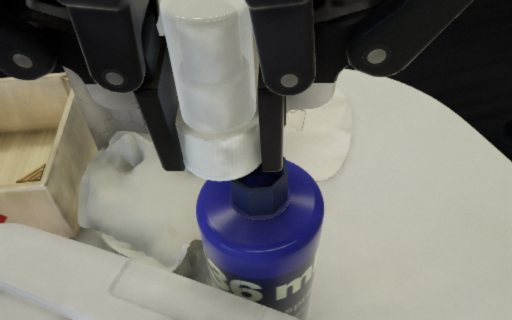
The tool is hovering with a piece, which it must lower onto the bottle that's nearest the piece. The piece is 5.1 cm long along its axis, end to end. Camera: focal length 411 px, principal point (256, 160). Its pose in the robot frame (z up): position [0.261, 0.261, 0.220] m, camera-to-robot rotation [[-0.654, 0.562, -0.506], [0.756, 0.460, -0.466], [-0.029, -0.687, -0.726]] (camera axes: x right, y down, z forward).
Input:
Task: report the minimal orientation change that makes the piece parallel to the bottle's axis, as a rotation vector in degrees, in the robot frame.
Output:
[0, 0, 0]
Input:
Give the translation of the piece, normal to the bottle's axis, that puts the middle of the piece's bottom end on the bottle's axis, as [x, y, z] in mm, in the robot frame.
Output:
[-10.6, 5.3, 0.0]
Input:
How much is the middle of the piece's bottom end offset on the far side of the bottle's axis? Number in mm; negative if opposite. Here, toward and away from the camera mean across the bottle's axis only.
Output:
-4
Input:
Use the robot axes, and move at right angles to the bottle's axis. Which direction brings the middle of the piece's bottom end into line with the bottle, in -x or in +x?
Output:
-x
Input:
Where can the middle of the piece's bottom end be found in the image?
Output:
(224, 149)
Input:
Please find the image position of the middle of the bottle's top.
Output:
(258, 168)
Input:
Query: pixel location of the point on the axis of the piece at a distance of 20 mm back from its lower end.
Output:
(218, 100)
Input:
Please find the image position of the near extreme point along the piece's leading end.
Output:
(225, 181)
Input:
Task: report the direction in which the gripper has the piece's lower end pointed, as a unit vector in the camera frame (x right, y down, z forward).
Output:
[0.03, 0.68, 0.73]
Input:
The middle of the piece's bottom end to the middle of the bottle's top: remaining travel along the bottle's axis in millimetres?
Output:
15 mm
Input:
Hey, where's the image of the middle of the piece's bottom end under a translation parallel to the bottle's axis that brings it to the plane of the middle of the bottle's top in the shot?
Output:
(227, 178)
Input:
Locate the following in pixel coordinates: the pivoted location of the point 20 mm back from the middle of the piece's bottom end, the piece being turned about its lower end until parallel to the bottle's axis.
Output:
(218, 100)
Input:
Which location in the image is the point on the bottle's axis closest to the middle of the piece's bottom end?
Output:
(257, 138)
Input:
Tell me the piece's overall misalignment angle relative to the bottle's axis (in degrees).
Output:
0.4
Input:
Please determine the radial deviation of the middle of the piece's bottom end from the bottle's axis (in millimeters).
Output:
12
